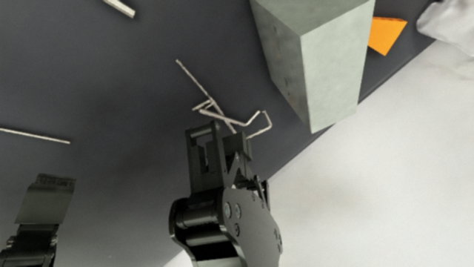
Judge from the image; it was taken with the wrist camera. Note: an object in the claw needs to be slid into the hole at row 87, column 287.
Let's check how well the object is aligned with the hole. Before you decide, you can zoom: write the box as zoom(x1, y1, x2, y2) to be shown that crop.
zoom(200, 0, 360, 160)
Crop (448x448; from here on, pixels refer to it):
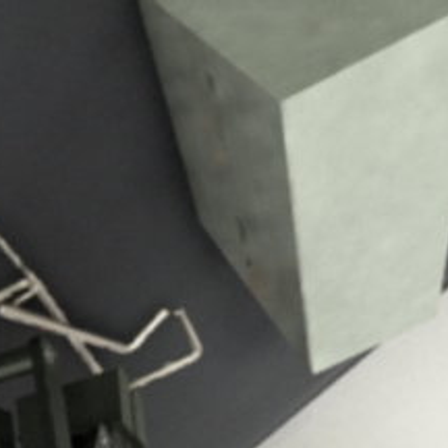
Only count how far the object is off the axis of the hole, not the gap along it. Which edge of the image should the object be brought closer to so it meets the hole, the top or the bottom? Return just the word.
top
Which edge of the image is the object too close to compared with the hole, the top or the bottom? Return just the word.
bottom
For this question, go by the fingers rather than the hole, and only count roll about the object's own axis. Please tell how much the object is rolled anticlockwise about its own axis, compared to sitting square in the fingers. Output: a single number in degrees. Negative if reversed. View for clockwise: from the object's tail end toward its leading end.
+8.2
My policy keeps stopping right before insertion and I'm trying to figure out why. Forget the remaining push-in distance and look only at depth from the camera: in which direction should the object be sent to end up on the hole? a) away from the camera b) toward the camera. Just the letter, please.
a
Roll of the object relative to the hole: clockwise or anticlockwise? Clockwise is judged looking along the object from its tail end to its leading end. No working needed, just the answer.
Anticlockwise
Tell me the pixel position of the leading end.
(193, 330)
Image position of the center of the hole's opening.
(244, 244)
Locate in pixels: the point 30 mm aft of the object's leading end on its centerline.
(87, 382)
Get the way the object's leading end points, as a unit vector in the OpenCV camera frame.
[0.88, -0.43, -0.18]
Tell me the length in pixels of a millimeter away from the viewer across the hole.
0.9
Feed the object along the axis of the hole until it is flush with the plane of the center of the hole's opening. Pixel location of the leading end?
(284, 286)
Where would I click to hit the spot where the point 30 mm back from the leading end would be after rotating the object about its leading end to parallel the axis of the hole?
(85, 382)
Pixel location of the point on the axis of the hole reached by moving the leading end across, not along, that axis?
(164, 283)
